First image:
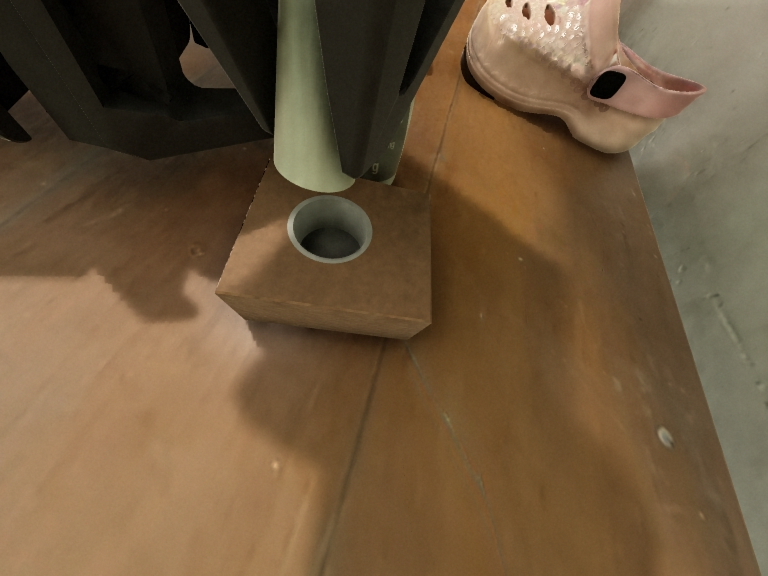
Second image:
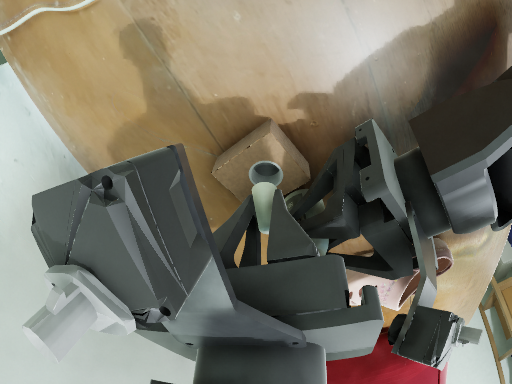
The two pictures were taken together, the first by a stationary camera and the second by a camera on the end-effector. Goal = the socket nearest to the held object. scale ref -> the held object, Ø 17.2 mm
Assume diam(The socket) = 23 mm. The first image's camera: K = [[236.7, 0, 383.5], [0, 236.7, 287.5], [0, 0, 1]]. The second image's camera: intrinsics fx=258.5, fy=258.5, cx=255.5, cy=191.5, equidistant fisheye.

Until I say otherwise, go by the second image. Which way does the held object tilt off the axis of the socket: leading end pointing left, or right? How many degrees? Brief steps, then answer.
Leading end at [264, 189]
30 mm back along its center line: [265, 228]
If it were straight, that would be at [261, 221]
The difference has a component of 4.4 px right
At about 1.67 px/mm, that's 4.4 / 1.67 = 2.6 mm
Its back end leans asin(2.6 / 30) = 5° that way, so its leading end points left
Answer: 5° left
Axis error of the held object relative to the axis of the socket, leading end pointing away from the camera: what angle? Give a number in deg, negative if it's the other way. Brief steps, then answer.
If it were straight, the held object would be seen about 38° from end-on
It's seen about 51° from end-on
Its back end leans 51 - 38 = 13° away from the camera, so its leading end points towards the camera
Answer: -13
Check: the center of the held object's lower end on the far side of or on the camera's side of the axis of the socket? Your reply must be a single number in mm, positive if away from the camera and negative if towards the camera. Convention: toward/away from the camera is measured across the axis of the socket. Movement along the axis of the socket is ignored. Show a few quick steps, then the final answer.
The second image: leading end at [264, 189], socket at [265, 175]
The first image: leading end at [316, 168], socket at [331, 227]
Let g be the gap along the axis, d the offset away from the second image's camera, and s the offset to the right in the second image
s ≈ 0.0 mm
In the second image it looks 10.0 mm out along the axis: 0.57 g + 0.82 d = 10.0
In the first image it looks -3.4 mm across the axis (right is positive): 0.79 d - 0.62 s = -3.4
Solving: g = 23.7 mm, d = -4.3 mm
Answer: -4.3
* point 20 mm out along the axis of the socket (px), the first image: [332, 175]
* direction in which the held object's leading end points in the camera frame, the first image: [-0.30, 0.57, 0.77]
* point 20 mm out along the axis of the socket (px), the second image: [264, 191]
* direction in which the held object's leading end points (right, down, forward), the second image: [0.01, -0.78, 0.63]
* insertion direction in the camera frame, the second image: [0.09, -0.62, 0.78]
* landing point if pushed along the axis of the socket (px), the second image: [266, 170]
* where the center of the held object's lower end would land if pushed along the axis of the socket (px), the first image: [320, 233]
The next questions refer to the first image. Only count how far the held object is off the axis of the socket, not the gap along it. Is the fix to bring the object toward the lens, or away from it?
Away from the lens, 2.6 mm.
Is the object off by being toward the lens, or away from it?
Toward the lens, 2.6 mm.
